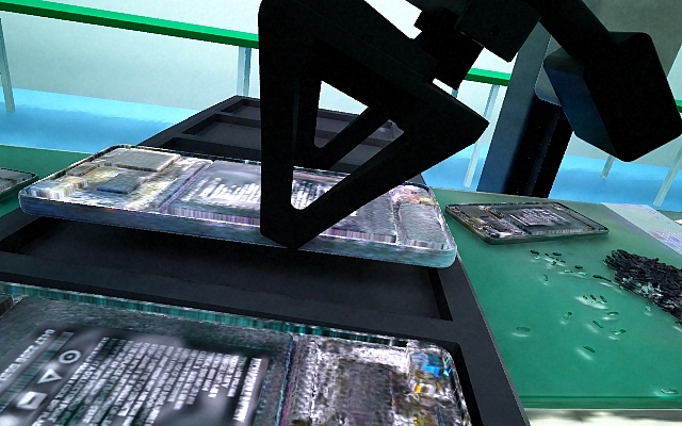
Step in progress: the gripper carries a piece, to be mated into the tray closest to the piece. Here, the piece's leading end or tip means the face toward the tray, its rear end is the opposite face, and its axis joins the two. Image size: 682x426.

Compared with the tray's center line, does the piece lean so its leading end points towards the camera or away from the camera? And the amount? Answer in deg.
0°
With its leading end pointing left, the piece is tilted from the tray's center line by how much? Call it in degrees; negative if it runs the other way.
-1
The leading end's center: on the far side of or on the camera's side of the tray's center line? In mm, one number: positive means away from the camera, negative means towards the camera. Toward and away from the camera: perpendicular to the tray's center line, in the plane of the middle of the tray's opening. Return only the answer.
-1.4
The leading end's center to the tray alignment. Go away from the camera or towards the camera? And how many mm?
away, 1.4 mm
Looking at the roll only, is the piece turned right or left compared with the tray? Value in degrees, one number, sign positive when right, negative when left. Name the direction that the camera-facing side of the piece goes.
0
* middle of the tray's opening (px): (247, 237)
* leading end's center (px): (257, 203)
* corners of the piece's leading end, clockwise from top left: (10, 213), (117, 155), (427, 197), (457, 271)
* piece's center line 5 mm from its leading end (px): (258, 193)
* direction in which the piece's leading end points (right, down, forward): [-0.13, 0.90, 0.41]
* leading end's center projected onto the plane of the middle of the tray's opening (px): (255, 239)
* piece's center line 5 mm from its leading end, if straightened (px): (258, 193)
